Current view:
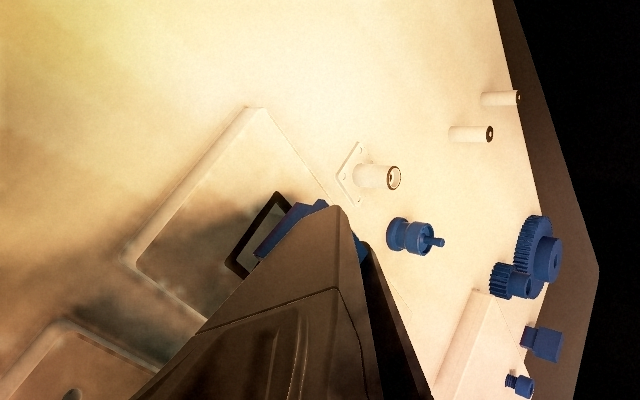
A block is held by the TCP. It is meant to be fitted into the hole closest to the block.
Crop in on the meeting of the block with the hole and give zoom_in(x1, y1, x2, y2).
zoom_in(180, 150, 340, 310)
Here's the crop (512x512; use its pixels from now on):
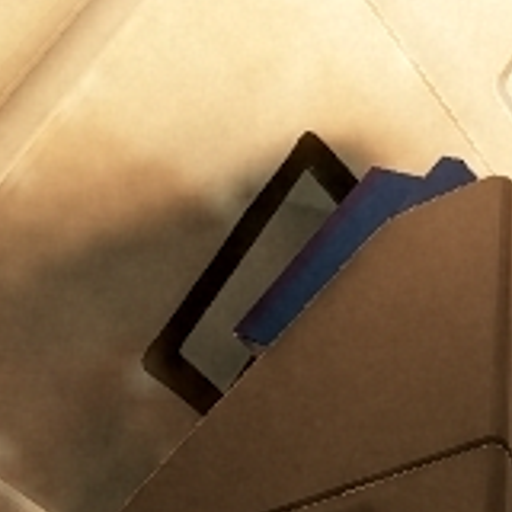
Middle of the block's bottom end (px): (327, 272)
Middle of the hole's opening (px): (270, 280)
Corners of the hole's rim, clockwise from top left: (308, 163), (353, 216), (230, 400), (176, 351)
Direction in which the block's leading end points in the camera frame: [-0.62, -0.12, 0.78]
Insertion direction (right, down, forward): [-0.73, -0.11, 0.67]
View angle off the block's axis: 35°
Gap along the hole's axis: 4.6 mm
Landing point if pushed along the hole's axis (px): (291, 262)
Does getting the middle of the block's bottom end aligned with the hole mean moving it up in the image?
No
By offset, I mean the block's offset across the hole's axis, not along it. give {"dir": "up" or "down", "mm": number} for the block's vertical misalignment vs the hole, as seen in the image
{"dir": "up", "mm": 1.9}
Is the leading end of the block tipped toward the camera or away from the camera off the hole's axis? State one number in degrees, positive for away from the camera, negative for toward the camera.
8
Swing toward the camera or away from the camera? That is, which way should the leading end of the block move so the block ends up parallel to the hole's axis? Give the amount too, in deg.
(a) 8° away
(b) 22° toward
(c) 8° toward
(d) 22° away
c
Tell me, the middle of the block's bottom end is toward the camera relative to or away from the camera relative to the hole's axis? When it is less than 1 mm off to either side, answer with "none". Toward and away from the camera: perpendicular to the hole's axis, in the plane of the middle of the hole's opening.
Away
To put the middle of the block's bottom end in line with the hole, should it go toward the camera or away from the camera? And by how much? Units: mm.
Toward, 1.7 mm
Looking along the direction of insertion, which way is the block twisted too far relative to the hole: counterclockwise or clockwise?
clockwise
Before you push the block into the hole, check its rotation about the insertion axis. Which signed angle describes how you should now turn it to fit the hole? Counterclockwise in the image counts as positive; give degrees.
+3°
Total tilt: 9°
